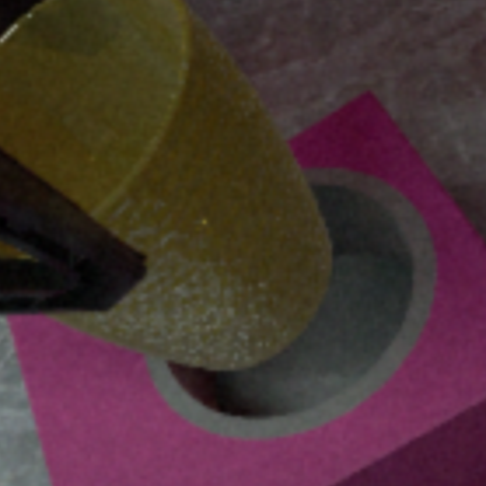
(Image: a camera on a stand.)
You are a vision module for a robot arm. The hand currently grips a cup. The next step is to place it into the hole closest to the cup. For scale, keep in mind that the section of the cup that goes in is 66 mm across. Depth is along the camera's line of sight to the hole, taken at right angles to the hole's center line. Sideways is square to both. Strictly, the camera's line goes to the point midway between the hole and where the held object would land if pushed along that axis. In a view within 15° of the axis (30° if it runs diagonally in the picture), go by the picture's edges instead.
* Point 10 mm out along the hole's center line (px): [265, 274]
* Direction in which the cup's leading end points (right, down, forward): [0.56, 0.43, 0.71]
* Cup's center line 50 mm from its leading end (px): [132, 186]
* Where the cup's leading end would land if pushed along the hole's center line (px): [254, 291]
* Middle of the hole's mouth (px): [280, 294]
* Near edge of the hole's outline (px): [350, 386]
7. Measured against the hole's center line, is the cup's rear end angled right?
No
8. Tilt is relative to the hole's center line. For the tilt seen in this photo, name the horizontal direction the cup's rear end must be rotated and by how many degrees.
Right, 9°
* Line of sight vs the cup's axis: 43 deg
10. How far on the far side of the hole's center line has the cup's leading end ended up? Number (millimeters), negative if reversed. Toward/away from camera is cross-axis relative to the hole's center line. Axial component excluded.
+6.3
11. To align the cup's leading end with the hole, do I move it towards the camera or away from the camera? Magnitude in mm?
Towards, 6.3 mm
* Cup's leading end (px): [248, 283]
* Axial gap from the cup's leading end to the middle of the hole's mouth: 3.6 mm
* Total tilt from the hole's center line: 9 deg
